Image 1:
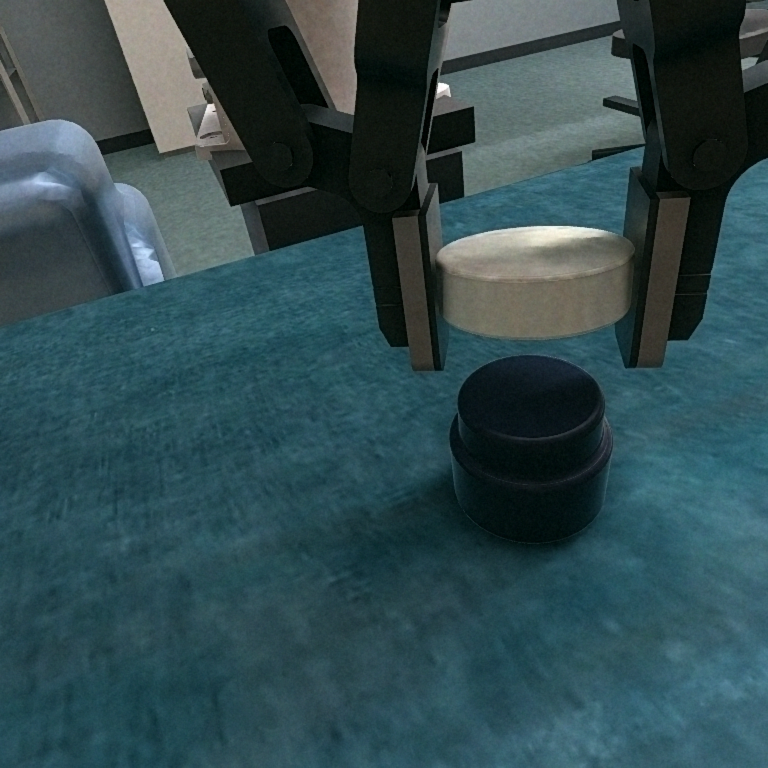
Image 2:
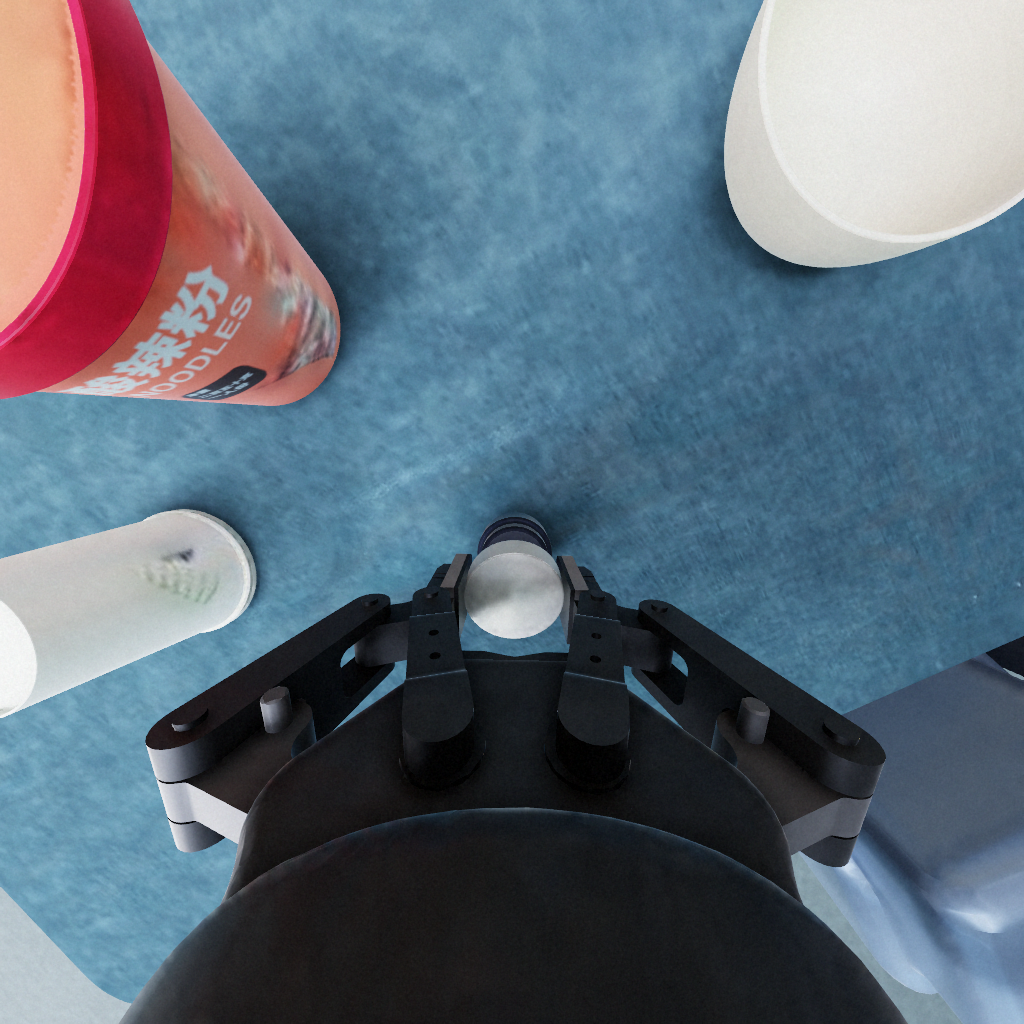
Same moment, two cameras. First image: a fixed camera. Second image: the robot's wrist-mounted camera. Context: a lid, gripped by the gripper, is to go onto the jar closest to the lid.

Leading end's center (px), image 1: (531, 304)
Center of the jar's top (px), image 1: (529, 393)
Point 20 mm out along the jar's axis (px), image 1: (530, 322)
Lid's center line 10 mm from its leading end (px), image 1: (531, 259)
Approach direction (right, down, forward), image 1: [0.14, 0.78, 0.61]
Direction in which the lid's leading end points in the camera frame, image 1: [0.11, 0.89, 0.45]
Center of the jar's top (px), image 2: (514, 561)
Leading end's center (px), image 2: (514, 581)
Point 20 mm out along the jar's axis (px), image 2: (514, 574)
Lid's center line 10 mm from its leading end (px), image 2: (514, 595)
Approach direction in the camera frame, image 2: [0.01, -0.16, 0.99]
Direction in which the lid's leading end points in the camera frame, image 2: [0.01, -0.35, 0.94]
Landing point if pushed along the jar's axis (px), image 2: (514, 564)
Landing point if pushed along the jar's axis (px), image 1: (529, 388)
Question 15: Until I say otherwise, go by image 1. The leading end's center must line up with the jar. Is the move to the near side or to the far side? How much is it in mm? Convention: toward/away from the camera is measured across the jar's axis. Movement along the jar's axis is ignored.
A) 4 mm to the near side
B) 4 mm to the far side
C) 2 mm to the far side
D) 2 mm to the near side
D
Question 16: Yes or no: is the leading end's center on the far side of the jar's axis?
Yes
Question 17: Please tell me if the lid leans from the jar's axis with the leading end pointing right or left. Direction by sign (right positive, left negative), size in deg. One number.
1
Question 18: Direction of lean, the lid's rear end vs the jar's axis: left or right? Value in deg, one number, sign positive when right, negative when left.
-1
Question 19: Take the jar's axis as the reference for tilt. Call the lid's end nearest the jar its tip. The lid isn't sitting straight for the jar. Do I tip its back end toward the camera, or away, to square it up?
Toward
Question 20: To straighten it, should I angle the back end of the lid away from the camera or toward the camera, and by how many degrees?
Toward the camera, 11 degrees
